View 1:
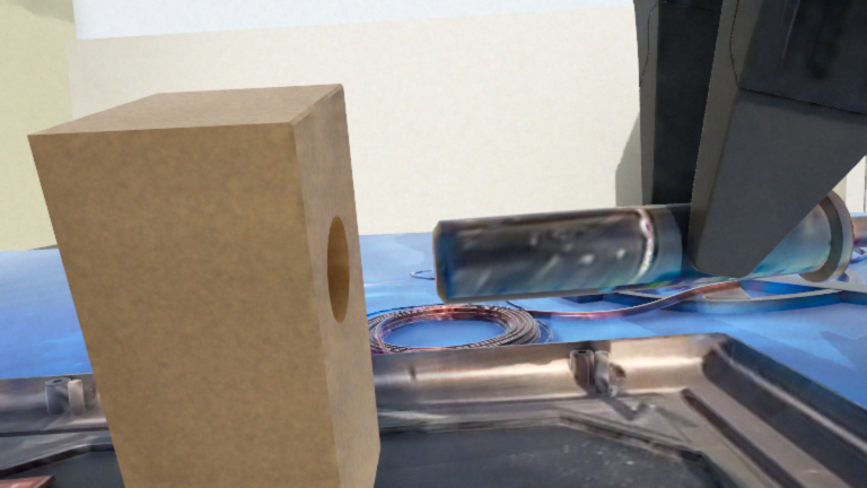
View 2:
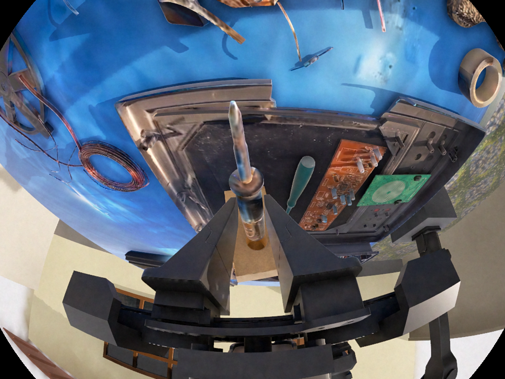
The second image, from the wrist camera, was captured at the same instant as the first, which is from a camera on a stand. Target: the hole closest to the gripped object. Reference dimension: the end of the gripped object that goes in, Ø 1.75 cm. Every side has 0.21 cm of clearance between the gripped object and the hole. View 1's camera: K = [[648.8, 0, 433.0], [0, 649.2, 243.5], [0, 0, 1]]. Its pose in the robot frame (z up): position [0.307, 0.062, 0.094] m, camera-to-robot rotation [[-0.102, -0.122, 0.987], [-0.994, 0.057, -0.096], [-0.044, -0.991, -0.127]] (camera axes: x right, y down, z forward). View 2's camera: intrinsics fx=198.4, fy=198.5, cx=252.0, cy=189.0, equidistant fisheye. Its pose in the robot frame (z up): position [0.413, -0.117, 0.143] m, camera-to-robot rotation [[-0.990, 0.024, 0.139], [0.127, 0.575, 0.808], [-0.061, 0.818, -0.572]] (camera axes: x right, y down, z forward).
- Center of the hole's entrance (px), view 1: (339, 269)
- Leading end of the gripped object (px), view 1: (434, 263)
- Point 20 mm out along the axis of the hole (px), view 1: (438, 265)
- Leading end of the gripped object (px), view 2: (255, 232)
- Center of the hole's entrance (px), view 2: (256, 239)
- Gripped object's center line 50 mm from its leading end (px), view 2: (250, 206)
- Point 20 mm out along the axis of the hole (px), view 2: (257, 232)
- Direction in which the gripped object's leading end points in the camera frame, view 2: [0.08, 0.56, 0.83]
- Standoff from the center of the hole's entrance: 19.1 mm
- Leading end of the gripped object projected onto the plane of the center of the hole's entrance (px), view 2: (254, 240)
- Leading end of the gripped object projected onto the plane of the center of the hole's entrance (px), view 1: (340, 266)

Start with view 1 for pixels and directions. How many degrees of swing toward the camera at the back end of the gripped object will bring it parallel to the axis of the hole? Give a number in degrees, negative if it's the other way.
6

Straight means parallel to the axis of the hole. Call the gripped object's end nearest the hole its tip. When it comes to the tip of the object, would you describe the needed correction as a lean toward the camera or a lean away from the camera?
Away

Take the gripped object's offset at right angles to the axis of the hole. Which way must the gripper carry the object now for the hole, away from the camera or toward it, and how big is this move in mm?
Toward the camera, 1.8 mm.

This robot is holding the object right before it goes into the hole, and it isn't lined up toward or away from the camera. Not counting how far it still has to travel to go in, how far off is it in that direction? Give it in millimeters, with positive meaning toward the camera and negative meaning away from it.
-1.8 mm
